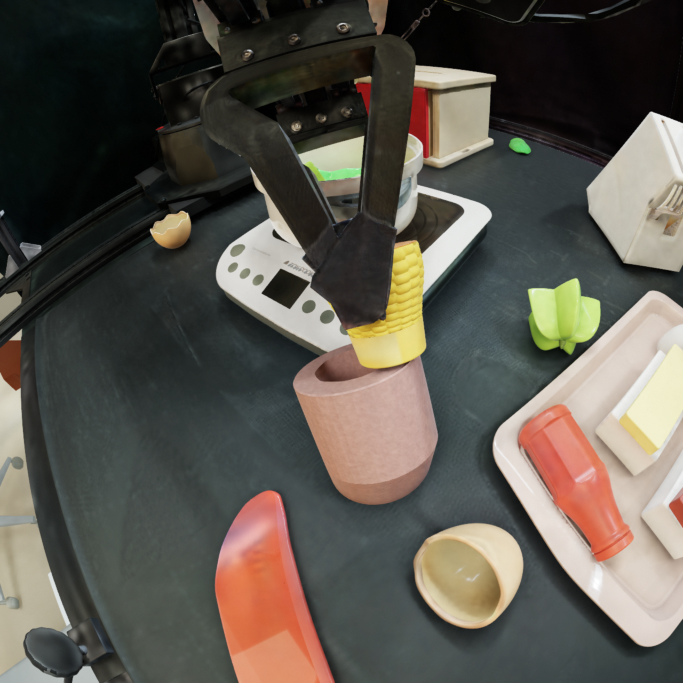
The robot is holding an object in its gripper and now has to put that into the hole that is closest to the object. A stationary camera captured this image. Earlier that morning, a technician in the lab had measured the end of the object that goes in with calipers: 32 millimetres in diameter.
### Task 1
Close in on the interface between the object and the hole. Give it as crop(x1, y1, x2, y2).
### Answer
crop(260, 210, 580, 530)
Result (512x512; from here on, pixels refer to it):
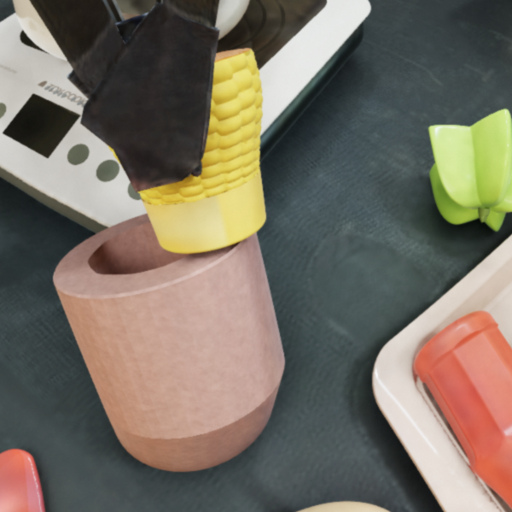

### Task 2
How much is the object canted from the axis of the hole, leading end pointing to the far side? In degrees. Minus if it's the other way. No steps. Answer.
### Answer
-1

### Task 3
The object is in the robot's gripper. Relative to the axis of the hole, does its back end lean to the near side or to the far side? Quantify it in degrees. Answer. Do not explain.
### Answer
far side, 1°

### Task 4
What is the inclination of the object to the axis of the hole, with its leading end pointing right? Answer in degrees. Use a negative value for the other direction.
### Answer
-1

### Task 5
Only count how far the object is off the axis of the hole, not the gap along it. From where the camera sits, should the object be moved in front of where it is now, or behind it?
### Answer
behind

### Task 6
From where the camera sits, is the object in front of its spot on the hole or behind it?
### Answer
in front

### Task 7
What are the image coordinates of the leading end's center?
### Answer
(212, 230)

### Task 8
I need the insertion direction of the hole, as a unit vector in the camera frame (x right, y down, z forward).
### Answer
[0.29, 0.91, 0.28]

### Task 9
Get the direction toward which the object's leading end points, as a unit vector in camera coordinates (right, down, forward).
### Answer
[0.28, 0.92, 0.27]

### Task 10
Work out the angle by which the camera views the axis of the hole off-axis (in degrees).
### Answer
70°

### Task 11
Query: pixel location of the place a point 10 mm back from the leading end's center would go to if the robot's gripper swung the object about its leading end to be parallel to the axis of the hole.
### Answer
(202, 191)

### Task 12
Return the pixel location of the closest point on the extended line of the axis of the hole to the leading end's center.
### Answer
(149, 238)

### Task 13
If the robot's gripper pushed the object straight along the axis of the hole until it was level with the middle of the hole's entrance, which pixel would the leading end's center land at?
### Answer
(214, 235)
